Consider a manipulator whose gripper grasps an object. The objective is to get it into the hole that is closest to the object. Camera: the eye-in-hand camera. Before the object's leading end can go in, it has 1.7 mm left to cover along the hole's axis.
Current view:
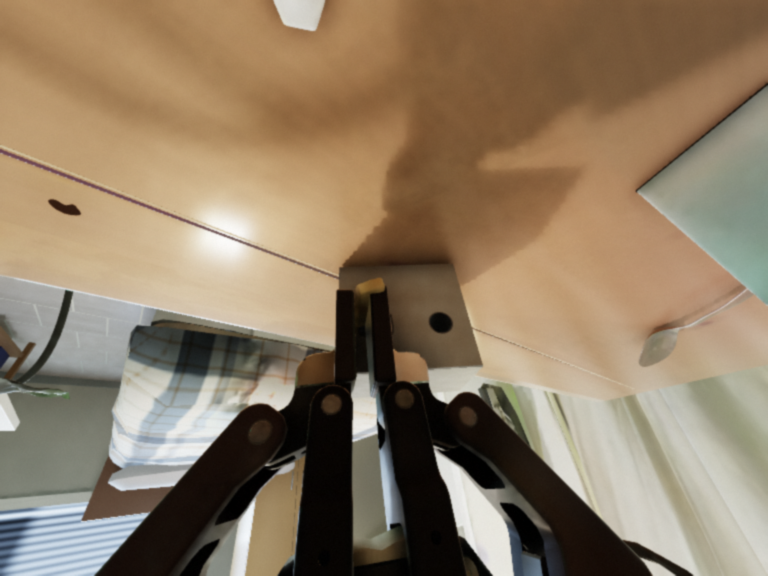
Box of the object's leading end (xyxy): [352, 315, 375, 328]
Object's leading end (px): [364, 322]
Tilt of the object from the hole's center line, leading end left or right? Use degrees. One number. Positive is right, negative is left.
-7
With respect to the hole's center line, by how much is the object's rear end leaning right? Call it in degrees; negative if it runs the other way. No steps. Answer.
+7
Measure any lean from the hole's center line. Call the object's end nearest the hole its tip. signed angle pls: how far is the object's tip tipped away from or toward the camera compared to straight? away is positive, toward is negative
-4°
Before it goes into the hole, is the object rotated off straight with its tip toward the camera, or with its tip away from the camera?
It's rotated with its tip toward the camera.
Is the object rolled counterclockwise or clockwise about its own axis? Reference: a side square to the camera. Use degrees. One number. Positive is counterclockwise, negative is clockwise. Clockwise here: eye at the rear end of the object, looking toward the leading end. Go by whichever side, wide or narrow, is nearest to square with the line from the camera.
+28
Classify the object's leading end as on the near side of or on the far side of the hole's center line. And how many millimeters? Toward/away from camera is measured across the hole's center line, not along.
Far side, 0.9 mm
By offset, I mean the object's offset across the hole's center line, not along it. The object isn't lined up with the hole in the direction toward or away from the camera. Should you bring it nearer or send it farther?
Nearer
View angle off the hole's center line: 28°
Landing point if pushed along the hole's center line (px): [364, 324]
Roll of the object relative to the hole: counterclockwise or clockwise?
Counterclockwise
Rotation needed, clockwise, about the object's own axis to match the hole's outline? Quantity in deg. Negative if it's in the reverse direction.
+18
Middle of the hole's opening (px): [374, 325]
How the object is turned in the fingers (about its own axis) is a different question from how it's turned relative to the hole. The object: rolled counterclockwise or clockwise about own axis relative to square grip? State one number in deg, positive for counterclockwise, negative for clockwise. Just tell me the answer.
+16
